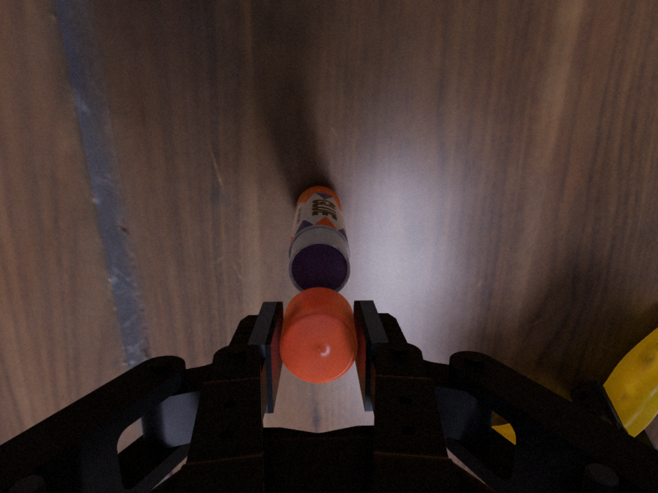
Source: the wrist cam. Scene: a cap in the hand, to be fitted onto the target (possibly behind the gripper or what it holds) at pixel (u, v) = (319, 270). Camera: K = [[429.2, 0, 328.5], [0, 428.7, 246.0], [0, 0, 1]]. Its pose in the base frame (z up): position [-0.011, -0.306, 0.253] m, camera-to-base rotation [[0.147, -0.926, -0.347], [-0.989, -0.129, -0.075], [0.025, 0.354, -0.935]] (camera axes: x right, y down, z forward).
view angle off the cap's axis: 22 degrees

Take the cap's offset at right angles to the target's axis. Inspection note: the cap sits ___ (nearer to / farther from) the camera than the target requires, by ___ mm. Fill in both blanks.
Farther from, 15.8 mm

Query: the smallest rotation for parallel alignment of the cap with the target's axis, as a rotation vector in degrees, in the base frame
[2, -8, 0]

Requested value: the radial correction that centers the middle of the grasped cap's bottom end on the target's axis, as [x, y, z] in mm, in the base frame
[15.7, 1.9, 0.0]
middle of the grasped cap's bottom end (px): (318, 320)
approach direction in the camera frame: [-0.02, -0.35, 0.93]
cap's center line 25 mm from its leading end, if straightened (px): (319, 358)

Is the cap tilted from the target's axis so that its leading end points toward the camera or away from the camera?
away
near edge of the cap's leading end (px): (318, 287)

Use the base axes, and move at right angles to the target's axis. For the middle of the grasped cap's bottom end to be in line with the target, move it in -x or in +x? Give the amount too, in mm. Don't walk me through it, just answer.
+x, 15.7 mm
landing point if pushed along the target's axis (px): (318, 305)

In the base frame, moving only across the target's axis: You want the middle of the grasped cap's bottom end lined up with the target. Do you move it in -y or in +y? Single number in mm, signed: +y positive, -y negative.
1.9
